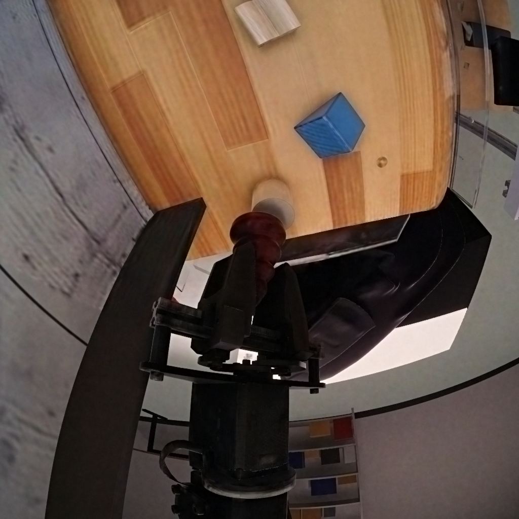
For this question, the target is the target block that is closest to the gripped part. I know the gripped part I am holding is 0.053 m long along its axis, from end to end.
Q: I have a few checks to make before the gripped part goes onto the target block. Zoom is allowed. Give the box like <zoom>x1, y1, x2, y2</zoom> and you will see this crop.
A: <zoom>210, 160, 330, 280</zoom>
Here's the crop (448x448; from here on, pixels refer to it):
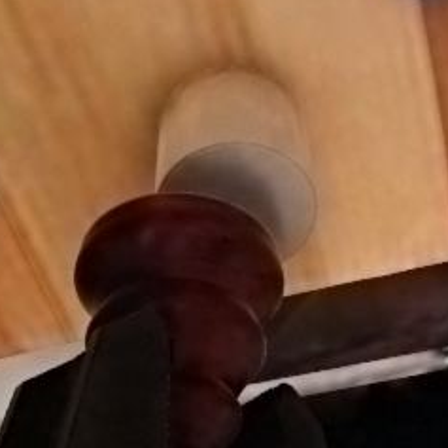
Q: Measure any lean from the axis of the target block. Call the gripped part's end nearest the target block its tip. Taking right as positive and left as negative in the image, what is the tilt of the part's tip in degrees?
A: 2°
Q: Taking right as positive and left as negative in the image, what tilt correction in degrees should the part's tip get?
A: -2°
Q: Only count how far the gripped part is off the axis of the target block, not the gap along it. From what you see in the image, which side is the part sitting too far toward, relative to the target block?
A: The left
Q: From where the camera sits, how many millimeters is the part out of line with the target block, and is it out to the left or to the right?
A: 9.3 mm, to the left
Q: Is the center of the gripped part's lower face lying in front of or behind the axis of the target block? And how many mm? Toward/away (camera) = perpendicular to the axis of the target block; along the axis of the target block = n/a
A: 0.8 mm in front
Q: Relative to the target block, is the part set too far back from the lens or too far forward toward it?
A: Too far forward toward the lens, 0.8 mm.
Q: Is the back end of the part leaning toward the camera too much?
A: No
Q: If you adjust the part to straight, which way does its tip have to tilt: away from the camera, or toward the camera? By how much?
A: Away from the camera, 15 degrees
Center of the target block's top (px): (236, 213)
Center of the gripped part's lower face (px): (181, 246)
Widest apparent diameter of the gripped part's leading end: 183 px
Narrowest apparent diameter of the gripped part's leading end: 114 px
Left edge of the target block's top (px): (152, 214)
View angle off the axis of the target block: 35°
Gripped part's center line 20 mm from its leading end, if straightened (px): (178, 327)
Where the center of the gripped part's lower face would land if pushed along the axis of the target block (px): (182, 209)
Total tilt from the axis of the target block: 15°
